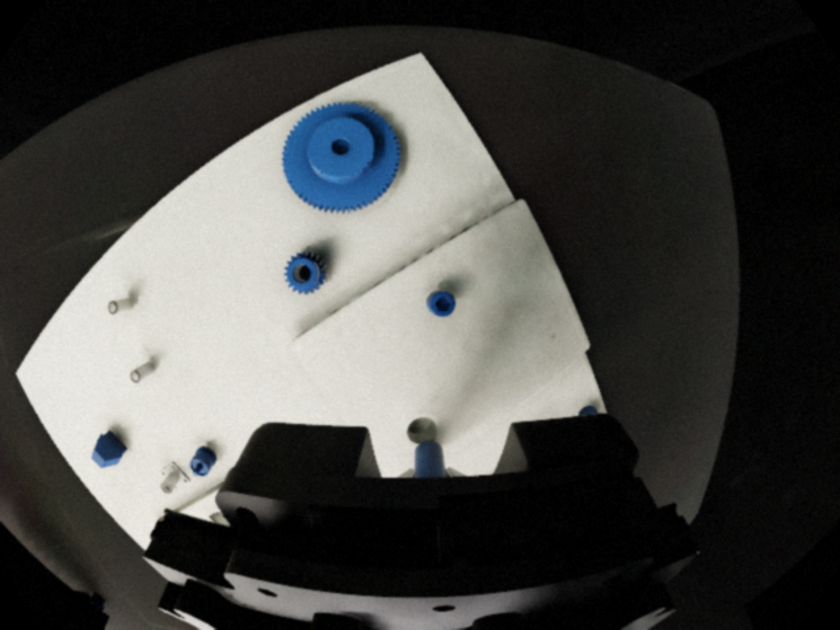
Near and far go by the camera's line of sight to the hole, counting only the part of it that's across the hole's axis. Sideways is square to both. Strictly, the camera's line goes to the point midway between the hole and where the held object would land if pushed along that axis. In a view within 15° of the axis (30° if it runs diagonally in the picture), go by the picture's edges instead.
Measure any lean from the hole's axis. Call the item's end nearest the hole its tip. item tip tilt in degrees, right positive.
11.8
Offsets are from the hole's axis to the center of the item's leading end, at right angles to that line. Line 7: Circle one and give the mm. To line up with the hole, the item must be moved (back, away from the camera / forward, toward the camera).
Forward, toward the camera, 9.9 mm
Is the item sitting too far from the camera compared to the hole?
Yes
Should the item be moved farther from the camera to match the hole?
No
